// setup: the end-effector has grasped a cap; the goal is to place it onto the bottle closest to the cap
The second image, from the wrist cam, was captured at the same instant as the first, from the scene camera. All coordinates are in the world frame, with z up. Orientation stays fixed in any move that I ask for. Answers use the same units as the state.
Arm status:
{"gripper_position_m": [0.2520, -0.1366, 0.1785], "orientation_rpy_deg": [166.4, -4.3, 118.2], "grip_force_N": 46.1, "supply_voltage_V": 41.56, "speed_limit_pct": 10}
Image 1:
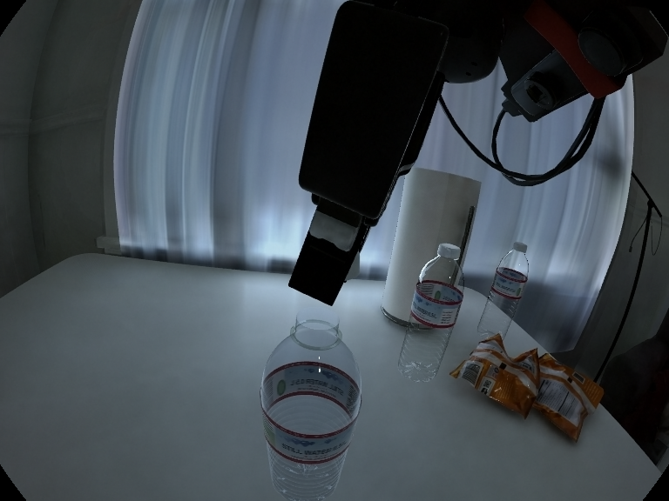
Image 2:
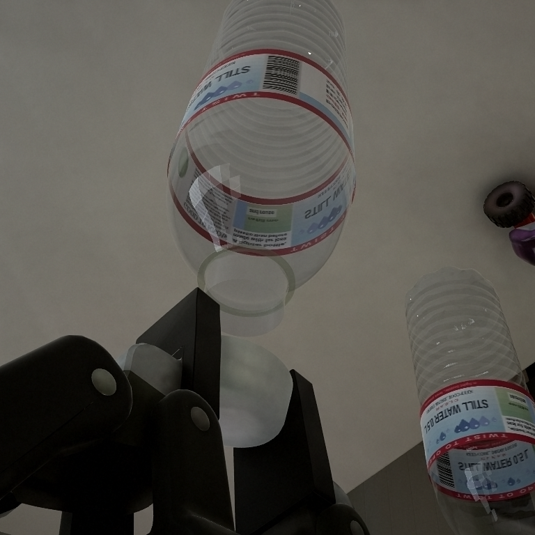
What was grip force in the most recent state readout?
46.1 N
